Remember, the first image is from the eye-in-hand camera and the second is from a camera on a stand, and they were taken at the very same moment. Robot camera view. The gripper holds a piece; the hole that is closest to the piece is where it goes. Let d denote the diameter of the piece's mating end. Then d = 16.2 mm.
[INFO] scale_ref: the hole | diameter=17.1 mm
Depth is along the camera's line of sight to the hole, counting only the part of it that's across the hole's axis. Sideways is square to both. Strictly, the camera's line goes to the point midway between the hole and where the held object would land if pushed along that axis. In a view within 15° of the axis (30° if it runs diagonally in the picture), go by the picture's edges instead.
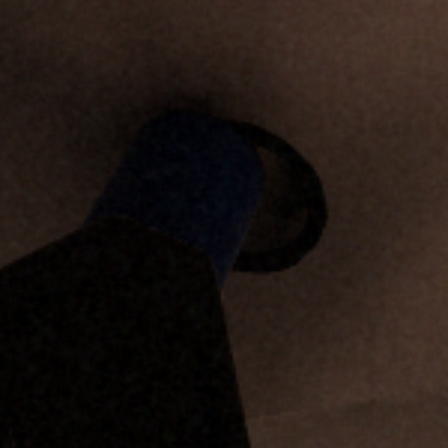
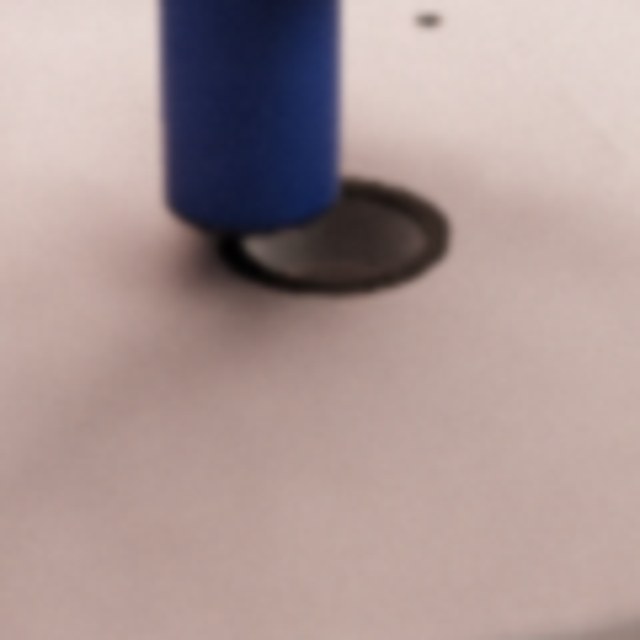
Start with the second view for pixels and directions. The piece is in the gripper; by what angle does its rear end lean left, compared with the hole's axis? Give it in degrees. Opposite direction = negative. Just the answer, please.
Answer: 0

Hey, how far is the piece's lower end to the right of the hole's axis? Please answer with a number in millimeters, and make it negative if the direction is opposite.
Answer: -8

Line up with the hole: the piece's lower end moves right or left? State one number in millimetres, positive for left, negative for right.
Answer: -8

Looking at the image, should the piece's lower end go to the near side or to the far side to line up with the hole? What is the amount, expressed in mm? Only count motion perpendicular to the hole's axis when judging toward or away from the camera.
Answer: Far side, 2 mm

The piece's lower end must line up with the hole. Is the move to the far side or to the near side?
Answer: Far side

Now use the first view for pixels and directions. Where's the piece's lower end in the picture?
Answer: (197, 168)

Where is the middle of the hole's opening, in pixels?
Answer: (238, 199)

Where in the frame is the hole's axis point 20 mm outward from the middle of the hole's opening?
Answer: (187, 303)

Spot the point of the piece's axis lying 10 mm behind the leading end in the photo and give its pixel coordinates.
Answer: (171, 217)

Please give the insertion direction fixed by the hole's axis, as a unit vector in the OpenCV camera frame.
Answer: [0.28, -0.51, 0.81]

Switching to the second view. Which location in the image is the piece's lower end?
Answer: (252, 197)

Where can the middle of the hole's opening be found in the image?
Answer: (333, 232)

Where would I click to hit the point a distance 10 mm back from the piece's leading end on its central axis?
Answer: (250, 97)

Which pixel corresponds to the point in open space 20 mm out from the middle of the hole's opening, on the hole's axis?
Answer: (334, 35)

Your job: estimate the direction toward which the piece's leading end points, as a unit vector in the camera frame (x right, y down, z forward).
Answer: [0.00, 0.96, 0.29]

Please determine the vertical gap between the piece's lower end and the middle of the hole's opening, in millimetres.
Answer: 5 mm

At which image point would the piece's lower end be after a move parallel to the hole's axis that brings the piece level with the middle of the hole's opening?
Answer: (252, 244)

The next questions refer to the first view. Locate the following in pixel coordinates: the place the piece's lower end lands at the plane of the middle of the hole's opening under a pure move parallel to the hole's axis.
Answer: (210, 145)

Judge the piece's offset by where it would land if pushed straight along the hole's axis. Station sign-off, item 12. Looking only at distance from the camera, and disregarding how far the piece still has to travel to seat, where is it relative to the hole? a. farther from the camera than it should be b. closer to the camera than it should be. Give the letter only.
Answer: b
